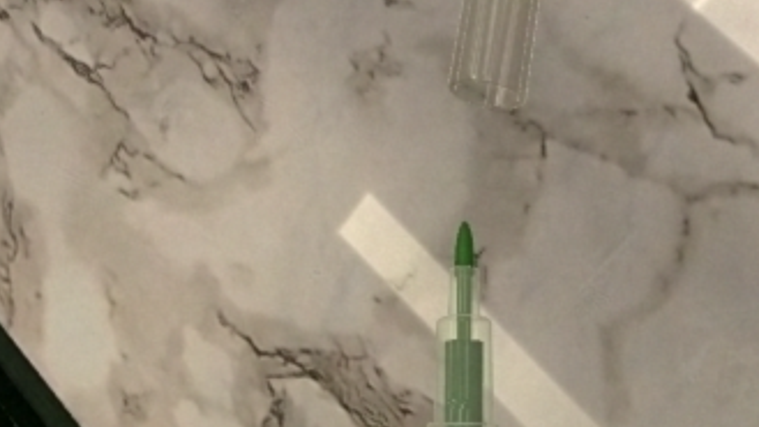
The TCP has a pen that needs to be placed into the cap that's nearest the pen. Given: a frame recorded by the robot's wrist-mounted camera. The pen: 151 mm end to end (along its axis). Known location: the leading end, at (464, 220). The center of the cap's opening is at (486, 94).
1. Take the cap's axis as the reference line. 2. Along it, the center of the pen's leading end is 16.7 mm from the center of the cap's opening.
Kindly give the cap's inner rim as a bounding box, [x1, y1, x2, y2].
[455, 82, 518, 106]
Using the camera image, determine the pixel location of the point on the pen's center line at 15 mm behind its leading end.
(464, 334)
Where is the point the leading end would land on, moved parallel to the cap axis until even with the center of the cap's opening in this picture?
(483, 95)
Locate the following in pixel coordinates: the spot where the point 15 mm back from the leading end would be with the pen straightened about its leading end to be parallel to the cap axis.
(447, 332)
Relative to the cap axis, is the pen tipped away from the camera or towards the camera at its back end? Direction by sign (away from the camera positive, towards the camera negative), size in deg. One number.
1
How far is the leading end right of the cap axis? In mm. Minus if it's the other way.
-0.4
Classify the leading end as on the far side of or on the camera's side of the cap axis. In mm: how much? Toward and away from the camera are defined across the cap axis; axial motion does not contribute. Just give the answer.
0.4 mm to the far side
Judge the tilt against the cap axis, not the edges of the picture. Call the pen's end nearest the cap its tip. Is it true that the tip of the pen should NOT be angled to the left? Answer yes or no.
yes
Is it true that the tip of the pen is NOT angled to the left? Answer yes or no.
no
